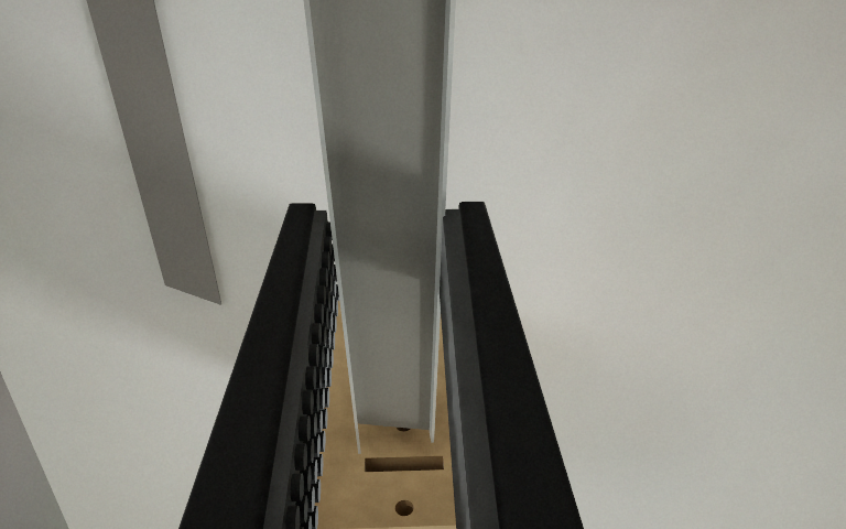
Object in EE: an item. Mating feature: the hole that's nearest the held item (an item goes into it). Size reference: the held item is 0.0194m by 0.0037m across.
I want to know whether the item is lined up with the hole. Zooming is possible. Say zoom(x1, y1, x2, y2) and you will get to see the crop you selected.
zoom(220, 169, 580, 529)
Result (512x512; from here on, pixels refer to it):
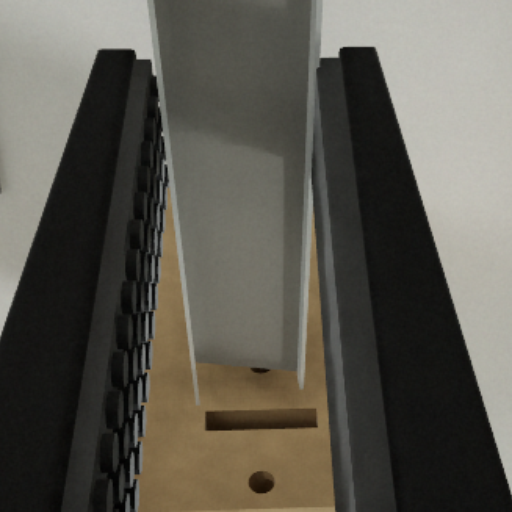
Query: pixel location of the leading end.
[248, 387]
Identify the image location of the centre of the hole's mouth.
[261, 419]
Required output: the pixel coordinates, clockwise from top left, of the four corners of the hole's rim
[205, 411], [316, 408], [318, 427], [204, 431]
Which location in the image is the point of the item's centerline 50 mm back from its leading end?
[242, 211]
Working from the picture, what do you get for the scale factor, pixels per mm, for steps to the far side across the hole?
4.4
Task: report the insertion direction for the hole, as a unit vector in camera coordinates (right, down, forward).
[0.01, 0.84, 0.54]
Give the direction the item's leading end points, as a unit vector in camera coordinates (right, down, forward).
[-0.01, 0.69, 0.72]
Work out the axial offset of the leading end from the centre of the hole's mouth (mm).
5 mm
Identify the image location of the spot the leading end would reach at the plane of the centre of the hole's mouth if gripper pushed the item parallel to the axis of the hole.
[249, 406]
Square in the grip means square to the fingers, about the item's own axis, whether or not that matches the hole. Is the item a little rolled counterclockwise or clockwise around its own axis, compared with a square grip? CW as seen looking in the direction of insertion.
Counterclockwise
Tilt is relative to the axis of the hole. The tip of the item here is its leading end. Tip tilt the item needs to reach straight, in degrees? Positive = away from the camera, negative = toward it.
-14°
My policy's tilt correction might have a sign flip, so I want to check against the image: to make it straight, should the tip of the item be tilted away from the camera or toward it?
The tip should be tilted toward the camera.
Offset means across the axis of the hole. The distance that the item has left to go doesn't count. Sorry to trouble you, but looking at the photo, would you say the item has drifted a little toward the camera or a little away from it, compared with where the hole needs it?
away
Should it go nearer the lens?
Yes
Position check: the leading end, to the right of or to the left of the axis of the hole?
Left
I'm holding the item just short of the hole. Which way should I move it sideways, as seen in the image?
Right.
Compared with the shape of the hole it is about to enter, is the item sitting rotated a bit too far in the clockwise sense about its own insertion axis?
No
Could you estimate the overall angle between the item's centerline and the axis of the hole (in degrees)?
14 deg
